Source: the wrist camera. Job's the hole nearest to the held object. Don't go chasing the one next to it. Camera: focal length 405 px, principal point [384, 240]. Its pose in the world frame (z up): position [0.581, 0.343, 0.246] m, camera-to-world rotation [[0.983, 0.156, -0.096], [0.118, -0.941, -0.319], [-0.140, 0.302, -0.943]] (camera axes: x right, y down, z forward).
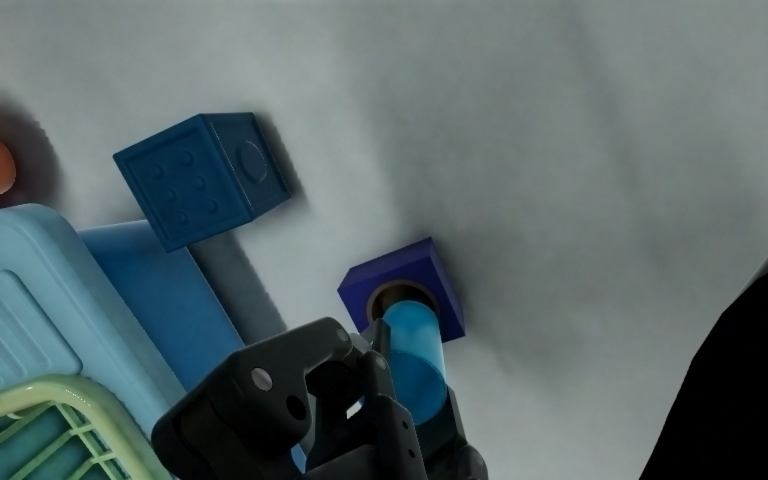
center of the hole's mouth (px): [402, 313]
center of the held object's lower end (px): [410, 324]
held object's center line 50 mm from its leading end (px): [400, 385]
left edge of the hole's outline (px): [371, 307]
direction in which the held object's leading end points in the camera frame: [0.15, -0.33, 0.93]
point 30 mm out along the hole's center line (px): [396, 343]
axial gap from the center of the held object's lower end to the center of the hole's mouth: 1 mm
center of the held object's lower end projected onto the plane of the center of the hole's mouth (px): [410, 323]
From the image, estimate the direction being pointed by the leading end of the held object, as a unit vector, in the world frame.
[0.01, 0.03, -1.00]
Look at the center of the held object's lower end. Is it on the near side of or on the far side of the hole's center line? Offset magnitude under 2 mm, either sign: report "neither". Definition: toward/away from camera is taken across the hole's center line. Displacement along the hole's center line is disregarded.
far side
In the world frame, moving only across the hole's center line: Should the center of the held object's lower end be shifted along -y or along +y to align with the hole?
+y
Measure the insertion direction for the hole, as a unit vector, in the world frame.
[0.00, 0.00, -1.00]
